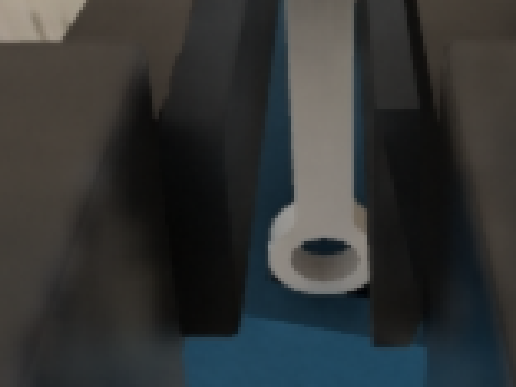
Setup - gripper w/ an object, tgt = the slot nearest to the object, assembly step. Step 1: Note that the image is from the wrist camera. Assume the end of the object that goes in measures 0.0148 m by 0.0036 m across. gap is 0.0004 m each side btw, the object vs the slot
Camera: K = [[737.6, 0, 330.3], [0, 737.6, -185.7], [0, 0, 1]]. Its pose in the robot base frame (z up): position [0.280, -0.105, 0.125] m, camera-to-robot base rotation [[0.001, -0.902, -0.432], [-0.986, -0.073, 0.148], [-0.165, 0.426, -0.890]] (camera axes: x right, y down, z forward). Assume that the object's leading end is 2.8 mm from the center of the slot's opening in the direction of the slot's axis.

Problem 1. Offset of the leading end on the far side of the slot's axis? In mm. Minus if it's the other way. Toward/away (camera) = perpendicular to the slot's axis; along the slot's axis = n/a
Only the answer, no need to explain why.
-2.8
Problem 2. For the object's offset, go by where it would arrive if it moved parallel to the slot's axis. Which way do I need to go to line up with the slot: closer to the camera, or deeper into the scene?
Deeper into the scene.
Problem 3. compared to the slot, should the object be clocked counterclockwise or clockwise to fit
clockwise
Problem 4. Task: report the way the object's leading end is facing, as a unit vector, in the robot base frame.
[-1.00, -0.01, -0.01]
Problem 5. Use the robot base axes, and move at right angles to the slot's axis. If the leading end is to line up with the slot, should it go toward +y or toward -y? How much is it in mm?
1.1 mm +y
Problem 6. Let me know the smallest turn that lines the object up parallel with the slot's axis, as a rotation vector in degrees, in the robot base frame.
[0, 1, -1]
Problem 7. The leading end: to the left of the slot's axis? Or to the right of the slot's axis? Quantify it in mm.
0.7 mm right
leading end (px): (325, 281)
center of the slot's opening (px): (321, 274)
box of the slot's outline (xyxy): [264, 251, 377, 299]
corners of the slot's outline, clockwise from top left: (271, 251), (377, 268), (373, 299), (264, 280)
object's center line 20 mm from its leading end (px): (323, 183)
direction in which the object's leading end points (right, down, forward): [0.01, 0.90, 0.44]
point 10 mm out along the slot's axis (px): (321, 228)
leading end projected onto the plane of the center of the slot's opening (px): (325, 294)
